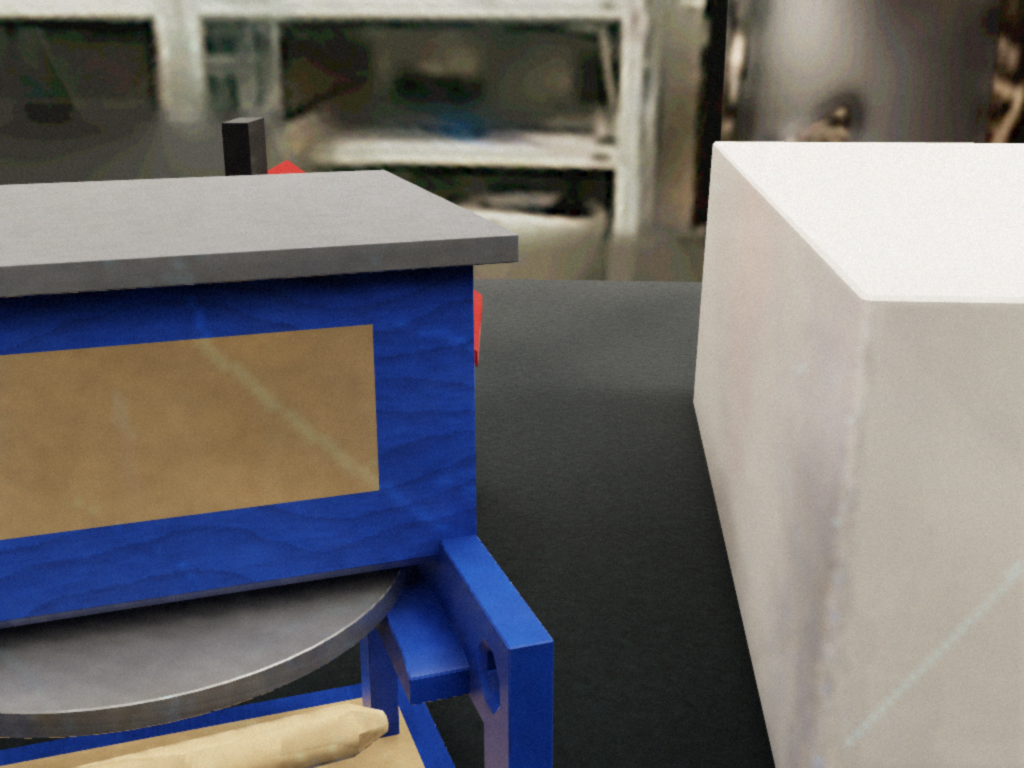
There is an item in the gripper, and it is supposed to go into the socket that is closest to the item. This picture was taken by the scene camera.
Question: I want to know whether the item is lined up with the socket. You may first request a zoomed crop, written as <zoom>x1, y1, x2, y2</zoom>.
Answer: <zoom>210, 378, 600, 768</zoom>
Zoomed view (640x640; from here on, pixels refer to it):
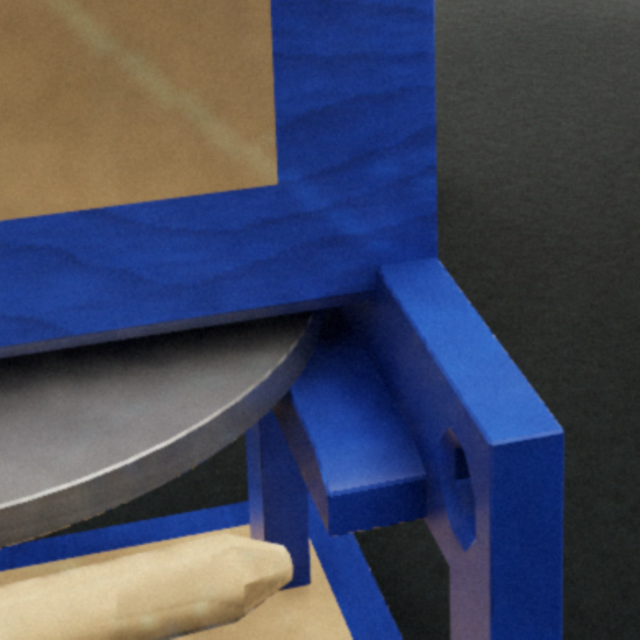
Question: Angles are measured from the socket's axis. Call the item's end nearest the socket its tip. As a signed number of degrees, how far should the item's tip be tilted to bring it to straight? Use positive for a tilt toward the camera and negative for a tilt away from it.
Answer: +8°
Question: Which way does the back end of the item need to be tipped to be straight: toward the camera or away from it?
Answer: The back end needs to be tipped away from the camera.
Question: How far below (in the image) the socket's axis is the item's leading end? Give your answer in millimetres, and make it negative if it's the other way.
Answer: 4
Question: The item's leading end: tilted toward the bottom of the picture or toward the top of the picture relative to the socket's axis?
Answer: up
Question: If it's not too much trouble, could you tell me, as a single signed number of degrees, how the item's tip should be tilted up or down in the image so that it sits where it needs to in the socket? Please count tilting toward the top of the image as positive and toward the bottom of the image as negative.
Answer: -2°
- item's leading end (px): (288, 563)
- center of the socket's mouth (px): (457, 489)
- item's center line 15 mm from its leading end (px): (140, 600)
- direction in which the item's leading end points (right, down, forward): [0.89, -0.10, 0.44]
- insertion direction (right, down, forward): [0.95, -0.11, 0.31]
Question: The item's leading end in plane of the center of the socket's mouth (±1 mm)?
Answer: no
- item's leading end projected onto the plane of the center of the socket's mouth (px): (469, 526)
